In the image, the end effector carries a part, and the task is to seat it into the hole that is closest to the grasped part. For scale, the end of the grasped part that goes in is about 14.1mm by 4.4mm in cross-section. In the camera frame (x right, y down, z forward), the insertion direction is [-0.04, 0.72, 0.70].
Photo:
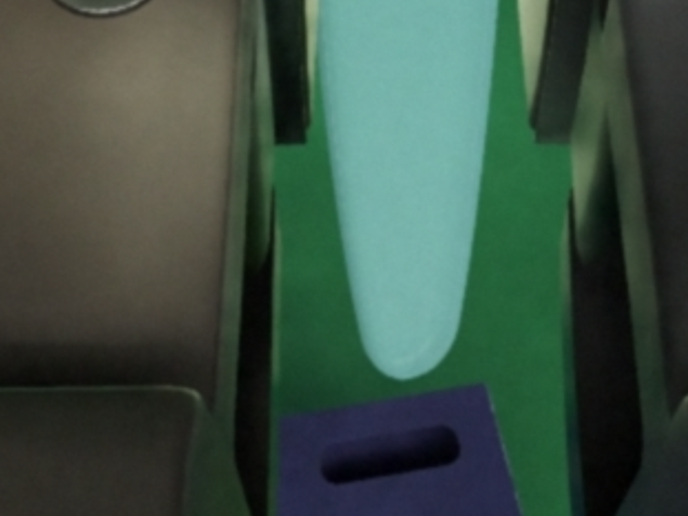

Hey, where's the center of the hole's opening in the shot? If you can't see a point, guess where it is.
(390,454)

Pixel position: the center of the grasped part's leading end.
(410,372)

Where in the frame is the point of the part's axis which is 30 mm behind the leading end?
(409,110)

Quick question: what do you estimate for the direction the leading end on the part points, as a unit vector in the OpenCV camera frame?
[-0.04, 0.84, 0.55]

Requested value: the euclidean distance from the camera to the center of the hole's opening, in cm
15.1 cm

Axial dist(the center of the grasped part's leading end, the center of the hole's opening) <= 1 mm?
no

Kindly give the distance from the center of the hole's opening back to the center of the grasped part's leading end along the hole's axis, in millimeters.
13 mm

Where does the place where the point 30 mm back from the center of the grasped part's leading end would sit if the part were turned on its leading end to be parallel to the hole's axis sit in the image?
(406,151)

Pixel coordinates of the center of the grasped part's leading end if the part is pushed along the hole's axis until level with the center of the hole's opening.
(412,451)

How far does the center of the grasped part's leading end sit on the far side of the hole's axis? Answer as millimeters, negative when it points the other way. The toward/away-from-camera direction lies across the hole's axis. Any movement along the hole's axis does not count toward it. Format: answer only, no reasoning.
0

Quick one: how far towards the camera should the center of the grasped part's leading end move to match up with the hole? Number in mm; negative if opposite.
0

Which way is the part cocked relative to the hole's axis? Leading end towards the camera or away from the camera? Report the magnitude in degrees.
towards, 11 deg

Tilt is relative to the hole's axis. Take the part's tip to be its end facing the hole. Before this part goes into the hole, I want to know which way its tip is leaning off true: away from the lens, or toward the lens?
Toward the lens

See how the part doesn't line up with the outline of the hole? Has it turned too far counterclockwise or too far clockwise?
counterclockwise

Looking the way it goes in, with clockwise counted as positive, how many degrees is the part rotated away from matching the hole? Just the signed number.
-14

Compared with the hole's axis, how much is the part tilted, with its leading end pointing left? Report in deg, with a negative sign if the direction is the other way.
+1

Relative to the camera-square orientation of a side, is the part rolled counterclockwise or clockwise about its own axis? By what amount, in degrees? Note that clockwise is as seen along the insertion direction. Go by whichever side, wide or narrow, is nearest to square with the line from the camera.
counterclockwise, 24 deg

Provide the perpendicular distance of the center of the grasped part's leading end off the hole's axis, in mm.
2 mm
